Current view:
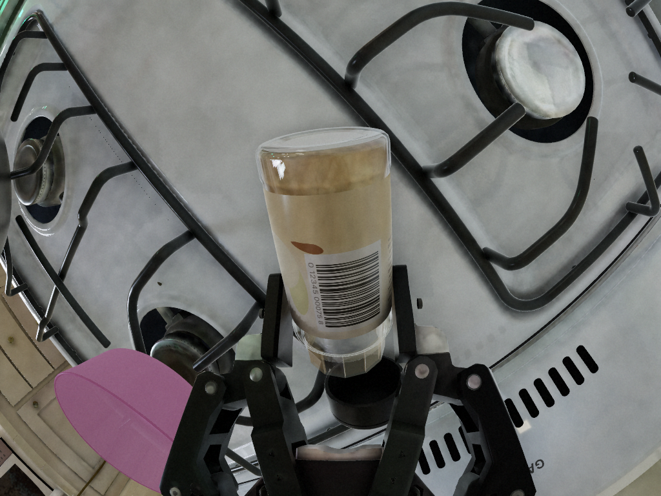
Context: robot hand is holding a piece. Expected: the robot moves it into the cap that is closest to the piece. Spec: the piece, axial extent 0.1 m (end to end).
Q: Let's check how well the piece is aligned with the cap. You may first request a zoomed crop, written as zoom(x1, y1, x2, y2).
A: zoom(210, 80, 600, 470)
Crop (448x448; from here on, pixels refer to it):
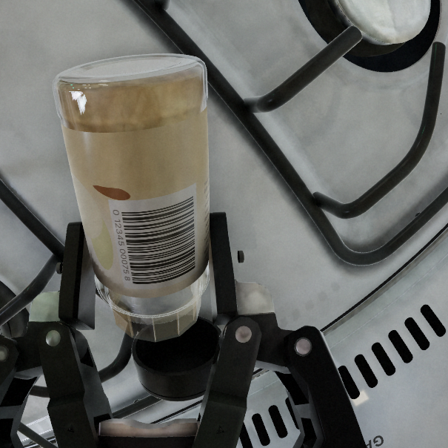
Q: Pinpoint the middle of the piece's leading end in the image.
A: [156, 306]
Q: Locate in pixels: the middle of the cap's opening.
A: [177, 342]
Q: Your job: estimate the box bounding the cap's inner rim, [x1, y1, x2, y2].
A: [135, 316, 220, 372]
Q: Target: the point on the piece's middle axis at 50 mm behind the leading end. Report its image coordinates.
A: [145, 208]
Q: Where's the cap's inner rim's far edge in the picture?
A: [172, 317]
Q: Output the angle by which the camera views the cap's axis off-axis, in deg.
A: 48 degrees
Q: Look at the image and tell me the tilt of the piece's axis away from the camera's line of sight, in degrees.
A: 42 degrees
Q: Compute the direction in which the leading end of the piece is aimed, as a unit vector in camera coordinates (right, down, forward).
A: [0.11, 0.87, 0.49]
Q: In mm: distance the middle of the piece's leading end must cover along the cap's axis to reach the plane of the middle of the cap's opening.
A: 23.9 mm
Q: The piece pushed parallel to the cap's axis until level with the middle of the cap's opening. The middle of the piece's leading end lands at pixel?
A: [163, 347]
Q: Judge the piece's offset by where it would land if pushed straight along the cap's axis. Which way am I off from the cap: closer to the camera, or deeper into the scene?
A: Closer to the camera.
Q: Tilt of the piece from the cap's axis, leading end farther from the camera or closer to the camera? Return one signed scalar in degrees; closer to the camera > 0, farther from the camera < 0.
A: -12
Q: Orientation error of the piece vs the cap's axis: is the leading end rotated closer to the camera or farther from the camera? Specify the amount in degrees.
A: farther, 12 degrees
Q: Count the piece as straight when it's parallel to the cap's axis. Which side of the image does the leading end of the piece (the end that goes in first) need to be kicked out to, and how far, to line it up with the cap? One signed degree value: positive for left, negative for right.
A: -3°
